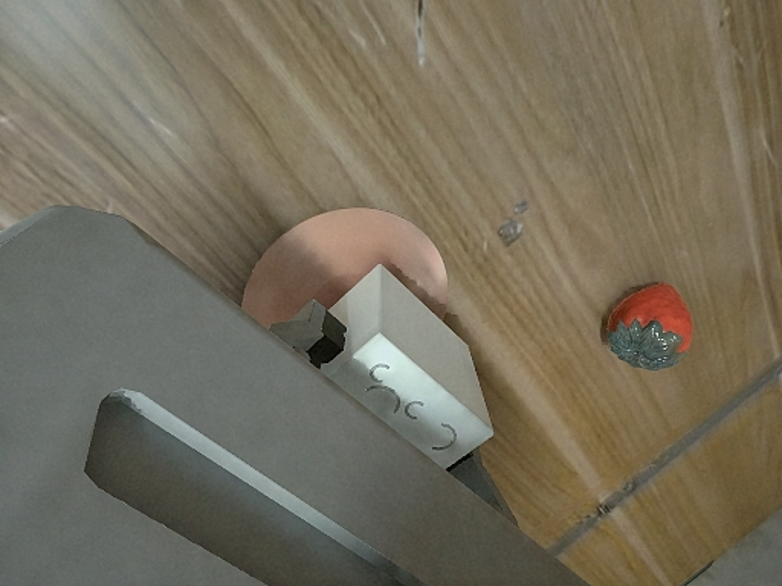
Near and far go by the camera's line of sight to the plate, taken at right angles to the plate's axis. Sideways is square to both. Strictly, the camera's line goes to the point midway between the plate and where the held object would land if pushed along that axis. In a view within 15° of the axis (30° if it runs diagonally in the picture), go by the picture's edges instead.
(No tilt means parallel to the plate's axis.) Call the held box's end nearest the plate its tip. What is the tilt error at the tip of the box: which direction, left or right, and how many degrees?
Right, 16°

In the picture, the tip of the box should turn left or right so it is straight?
left

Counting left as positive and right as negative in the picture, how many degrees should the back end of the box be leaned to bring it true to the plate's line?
-16°

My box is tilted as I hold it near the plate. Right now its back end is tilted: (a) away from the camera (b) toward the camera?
b

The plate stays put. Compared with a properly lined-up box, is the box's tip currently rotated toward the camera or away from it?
The tip is rotated 9° away from the camera.

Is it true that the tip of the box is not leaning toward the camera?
Yes

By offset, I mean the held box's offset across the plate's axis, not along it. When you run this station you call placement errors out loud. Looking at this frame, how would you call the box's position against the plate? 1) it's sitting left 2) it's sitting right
2

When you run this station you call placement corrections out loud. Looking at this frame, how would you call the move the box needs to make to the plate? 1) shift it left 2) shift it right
1
